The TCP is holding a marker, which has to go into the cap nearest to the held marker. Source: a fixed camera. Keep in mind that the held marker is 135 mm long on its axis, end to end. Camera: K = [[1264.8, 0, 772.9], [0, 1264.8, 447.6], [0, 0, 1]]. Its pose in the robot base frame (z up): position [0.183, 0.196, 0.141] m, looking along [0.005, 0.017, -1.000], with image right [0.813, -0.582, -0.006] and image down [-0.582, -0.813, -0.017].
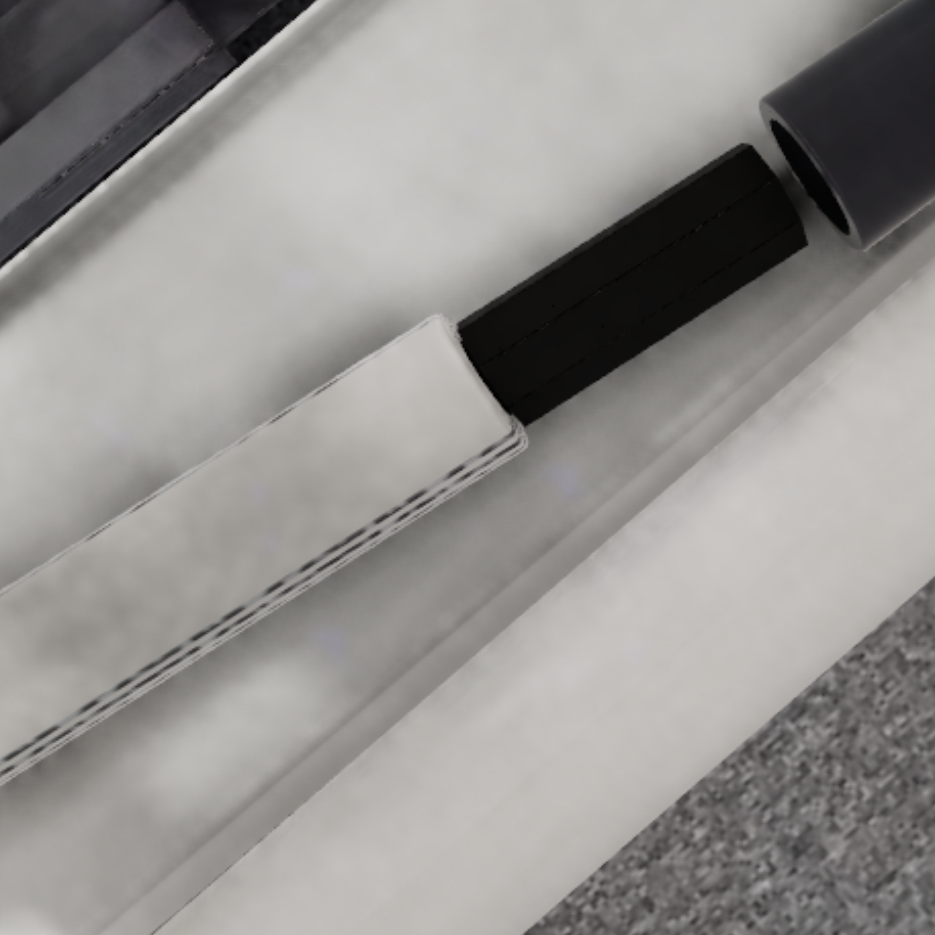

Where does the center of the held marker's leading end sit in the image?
(774, 193)
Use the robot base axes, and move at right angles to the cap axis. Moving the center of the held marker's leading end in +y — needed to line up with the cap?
No
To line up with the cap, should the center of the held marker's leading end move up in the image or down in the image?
Down
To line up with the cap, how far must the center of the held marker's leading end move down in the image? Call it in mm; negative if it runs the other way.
1
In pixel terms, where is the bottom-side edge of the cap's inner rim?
(852, 233)
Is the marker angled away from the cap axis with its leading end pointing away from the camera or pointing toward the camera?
Away
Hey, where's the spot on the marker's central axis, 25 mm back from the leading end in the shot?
(587, 313)
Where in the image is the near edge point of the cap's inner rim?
(822, 169)
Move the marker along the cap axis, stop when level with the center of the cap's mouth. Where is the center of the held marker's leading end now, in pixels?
(804, 172)
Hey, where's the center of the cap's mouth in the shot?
(812, 175)
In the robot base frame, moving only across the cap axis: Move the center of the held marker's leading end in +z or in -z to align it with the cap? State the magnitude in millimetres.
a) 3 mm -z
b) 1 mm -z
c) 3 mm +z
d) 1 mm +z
c
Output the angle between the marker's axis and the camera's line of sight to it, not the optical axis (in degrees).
80°
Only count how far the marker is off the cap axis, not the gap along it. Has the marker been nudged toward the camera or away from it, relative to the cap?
Away from it
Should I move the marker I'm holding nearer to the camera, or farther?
I should move it nearer.
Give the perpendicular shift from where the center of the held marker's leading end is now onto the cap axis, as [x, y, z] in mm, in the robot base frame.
[0.0, -1.4, 3.4]
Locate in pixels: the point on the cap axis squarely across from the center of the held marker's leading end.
(782, 197)
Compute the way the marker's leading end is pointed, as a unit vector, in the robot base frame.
[1.00, -0.04, -0.06]
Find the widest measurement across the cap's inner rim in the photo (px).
140 px
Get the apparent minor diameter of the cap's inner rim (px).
21 px
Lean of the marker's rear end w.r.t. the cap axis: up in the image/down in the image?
Up
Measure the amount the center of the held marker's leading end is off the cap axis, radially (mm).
4 mm
